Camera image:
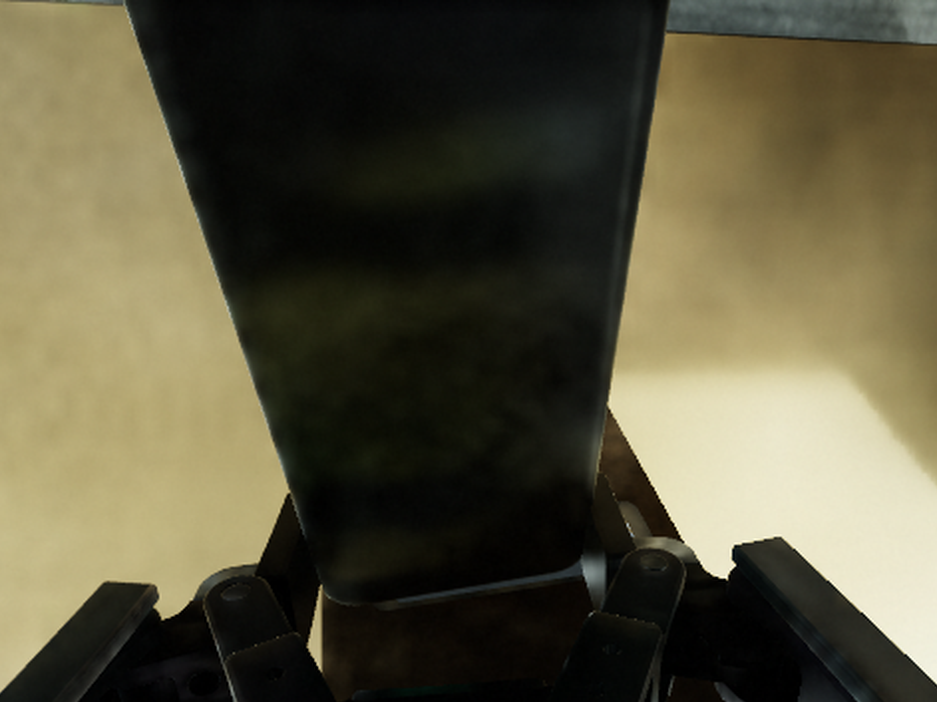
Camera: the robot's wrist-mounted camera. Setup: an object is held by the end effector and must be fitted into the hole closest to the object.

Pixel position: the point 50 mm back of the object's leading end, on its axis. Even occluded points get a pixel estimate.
[440, 428]
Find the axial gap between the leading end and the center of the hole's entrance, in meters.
0.007 m
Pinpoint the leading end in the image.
[452, 559]
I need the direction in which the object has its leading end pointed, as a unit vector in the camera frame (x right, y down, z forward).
[0.00, 0.61, 0.79]
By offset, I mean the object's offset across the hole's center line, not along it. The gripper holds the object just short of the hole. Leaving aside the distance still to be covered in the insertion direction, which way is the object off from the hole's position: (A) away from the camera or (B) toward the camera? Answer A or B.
B
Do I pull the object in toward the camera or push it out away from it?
Push it out away from the camera, 9 mm.
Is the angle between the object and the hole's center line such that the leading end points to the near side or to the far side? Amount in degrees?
far side, 13°
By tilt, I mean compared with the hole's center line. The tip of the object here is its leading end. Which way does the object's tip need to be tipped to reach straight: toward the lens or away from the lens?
Toward the lens, by 13°.
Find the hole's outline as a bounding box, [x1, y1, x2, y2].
[384, 505, 647, 604]
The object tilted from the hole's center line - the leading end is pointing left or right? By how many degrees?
left, 1°
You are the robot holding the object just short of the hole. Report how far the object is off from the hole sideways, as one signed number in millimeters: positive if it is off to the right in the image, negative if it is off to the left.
-16 mm
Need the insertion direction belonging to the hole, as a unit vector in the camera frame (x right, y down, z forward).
[0.02, 0.77, 0.63]
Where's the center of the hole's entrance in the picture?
[512, 551]
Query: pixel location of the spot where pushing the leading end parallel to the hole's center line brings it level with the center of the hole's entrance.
[453, 577]
